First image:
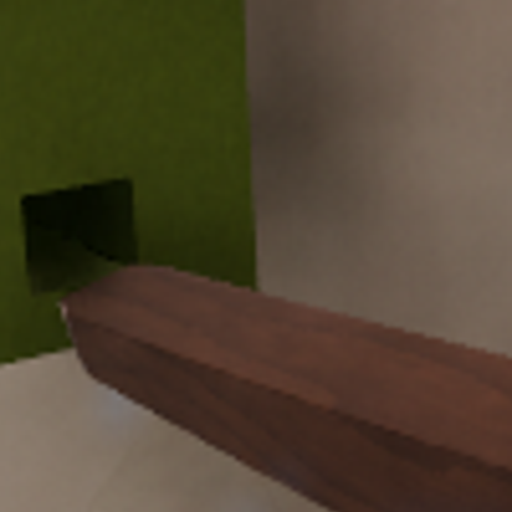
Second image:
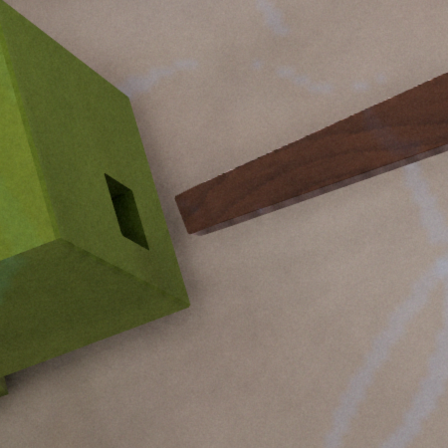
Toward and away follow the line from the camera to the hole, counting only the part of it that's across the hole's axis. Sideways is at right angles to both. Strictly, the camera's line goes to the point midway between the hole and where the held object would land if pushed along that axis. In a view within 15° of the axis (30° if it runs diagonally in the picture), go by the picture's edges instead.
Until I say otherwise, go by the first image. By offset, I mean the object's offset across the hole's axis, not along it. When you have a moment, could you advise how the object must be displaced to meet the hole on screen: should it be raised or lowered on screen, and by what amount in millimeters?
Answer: Raised, 5.9 mm
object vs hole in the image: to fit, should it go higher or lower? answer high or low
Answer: high
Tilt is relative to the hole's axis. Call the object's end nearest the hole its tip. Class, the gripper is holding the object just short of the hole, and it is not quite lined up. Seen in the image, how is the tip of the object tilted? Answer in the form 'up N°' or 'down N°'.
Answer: down 3°
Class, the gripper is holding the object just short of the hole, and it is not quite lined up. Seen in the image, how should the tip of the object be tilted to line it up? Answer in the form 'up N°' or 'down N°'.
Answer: up 3°
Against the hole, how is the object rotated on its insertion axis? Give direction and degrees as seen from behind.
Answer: Anticlockwise 12°
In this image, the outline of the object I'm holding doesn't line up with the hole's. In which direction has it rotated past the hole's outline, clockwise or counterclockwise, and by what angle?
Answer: Counterclockwise, 12°.
